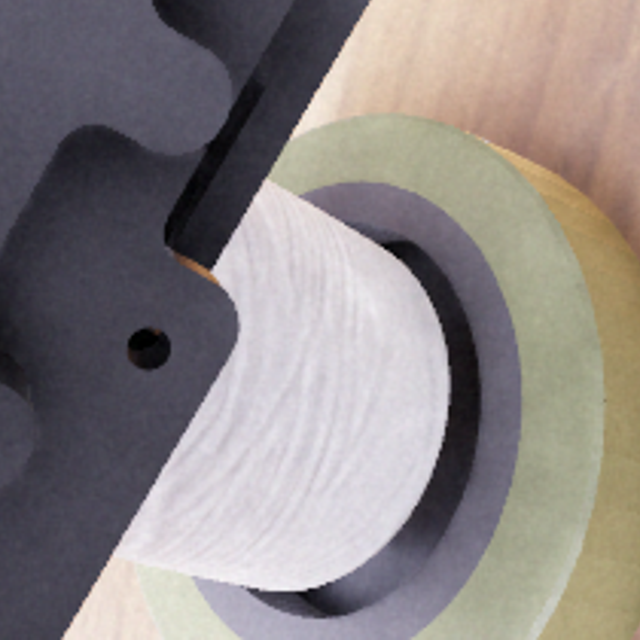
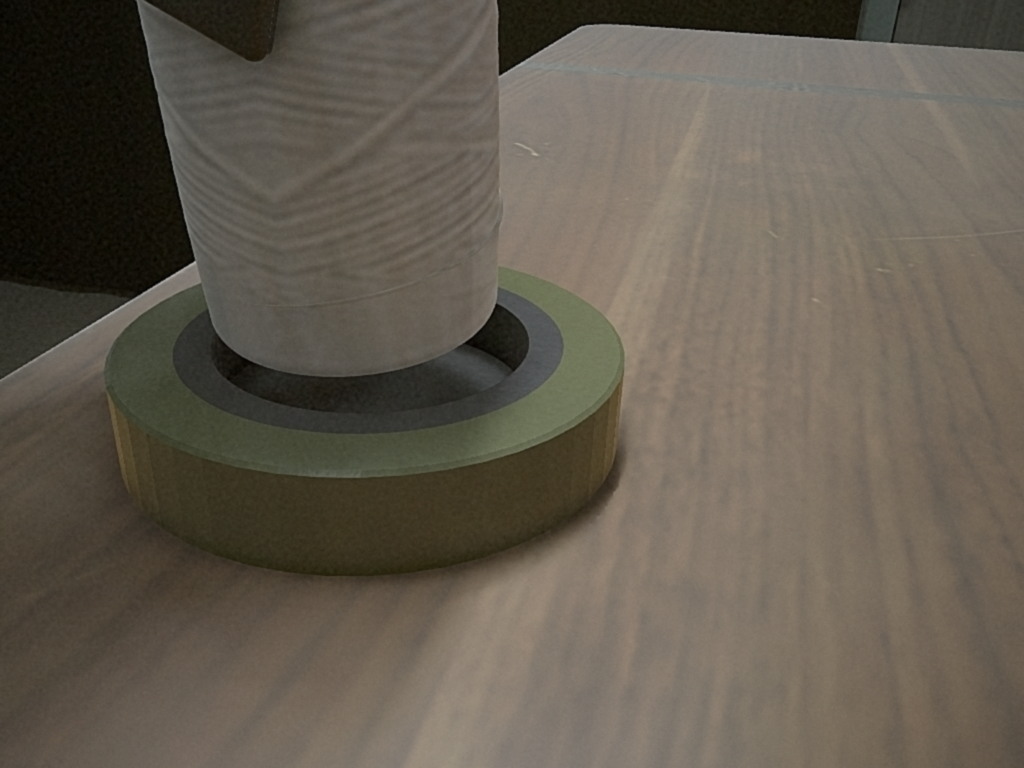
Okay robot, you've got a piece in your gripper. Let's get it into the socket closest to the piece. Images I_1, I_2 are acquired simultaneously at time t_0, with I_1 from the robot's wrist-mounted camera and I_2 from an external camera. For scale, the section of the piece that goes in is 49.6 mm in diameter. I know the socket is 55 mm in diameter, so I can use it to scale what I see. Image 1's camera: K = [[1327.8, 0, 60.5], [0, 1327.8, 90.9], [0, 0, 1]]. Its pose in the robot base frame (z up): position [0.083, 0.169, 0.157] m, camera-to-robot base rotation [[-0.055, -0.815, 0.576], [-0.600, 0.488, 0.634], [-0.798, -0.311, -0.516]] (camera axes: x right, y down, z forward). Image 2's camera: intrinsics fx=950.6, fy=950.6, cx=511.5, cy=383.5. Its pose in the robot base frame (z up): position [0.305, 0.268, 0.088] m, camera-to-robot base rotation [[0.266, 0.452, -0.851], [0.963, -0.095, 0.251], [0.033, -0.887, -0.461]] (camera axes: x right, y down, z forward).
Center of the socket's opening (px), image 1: (318, 410)
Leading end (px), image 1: (311, 410)
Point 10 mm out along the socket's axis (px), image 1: (267, 396)
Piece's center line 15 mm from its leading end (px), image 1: (236, 380)
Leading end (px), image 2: (358, 313)
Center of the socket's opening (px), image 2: (373, 336)
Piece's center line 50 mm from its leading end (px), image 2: (324, 10)
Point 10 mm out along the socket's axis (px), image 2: (371, 283)
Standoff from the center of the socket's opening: 4.0 mm
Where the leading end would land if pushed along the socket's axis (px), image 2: (359, 334)
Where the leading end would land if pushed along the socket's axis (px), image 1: (331, 415)

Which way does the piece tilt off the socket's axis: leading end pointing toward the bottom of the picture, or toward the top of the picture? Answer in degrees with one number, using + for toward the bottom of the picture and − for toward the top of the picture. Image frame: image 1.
4.6

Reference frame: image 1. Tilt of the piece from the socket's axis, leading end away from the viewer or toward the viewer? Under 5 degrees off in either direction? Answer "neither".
neither

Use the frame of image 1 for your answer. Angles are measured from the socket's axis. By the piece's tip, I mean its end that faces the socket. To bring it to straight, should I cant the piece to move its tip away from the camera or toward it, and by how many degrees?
Tip toward the camera, 1.8°

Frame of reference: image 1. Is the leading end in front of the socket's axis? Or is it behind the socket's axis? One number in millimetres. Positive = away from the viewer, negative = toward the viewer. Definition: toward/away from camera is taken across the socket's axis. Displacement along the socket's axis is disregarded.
-2.7

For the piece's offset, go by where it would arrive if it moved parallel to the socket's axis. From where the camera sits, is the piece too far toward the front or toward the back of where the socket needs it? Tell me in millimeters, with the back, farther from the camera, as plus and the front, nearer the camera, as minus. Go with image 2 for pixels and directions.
+1.3 mm

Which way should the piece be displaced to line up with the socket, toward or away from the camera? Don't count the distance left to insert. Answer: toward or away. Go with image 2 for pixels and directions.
toward

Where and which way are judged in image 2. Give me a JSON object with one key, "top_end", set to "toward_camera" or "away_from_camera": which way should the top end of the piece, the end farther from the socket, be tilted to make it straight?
{"top_end": "away_from_camera"}

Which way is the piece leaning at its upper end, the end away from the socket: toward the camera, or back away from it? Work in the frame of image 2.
Toward the camera
